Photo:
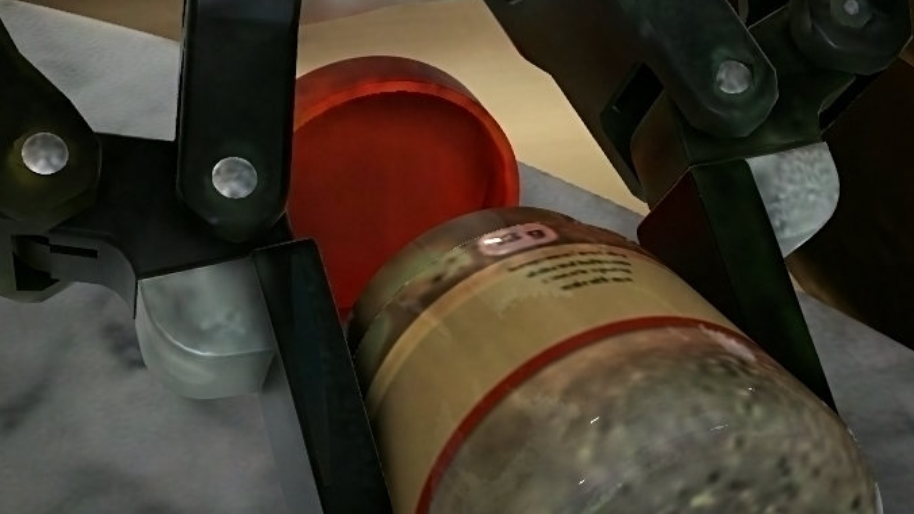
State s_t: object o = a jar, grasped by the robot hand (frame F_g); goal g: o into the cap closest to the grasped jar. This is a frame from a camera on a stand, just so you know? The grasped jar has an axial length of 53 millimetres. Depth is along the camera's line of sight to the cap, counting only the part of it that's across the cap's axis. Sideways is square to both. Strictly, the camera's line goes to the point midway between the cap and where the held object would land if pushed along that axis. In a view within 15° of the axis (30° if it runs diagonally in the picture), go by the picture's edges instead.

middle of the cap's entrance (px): (379, 220)
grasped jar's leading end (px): (490, 358)
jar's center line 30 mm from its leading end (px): (594, 488)
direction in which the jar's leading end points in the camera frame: [-0.37, -0.39, 0.85]

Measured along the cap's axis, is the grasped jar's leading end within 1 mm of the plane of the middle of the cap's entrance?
no
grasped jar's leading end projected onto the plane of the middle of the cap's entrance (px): (381, 199)

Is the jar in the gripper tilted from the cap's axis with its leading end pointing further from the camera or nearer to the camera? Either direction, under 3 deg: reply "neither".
further

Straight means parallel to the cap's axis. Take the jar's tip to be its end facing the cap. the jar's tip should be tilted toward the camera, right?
yes

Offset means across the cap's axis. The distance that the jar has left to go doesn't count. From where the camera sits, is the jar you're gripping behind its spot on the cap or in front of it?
In front

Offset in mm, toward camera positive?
2.8 mm

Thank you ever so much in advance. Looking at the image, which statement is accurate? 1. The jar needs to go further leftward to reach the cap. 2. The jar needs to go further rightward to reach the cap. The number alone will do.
1

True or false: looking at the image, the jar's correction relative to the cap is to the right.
False
